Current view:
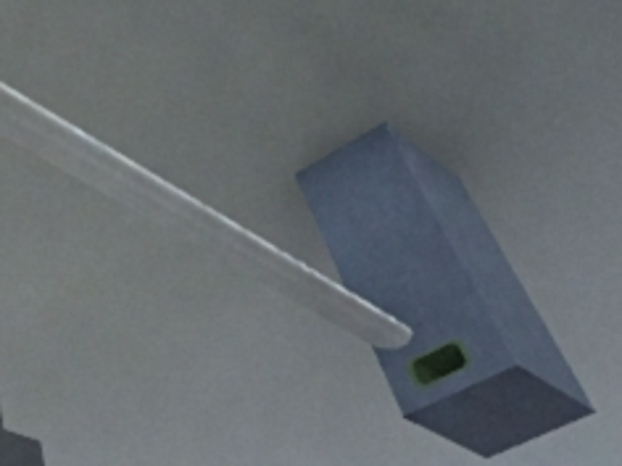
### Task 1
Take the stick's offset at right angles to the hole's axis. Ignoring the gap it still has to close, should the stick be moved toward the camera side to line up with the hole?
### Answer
No
